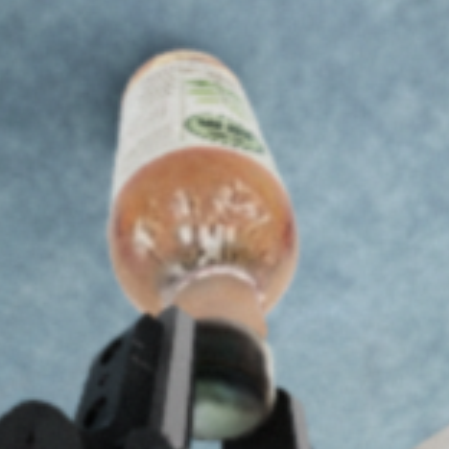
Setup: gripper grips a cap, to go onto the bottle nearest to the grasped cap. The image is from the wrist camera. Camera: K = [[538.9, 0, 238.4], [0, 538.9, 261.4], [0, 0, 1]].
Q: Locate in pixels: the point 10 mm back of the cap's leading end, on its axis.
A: [210, 390]
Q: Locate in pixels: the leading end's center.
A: [212, 359]
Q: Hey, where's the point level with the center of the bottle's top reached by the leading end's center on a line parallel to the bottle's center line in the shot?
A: [208, 328]
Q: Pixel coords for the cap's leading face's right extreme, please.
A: [272, 356]
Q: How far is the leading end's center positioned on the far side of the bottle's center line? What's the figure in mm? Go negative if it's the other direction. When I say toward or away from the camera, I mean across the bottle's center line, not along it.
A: -3.4
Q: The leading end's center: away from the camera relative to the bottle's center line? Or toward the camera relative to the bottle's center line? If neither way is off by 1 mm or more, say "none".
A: toward
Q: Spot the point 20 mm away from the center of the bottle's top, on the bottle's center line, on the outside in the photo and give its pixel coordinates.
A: [228, 392]
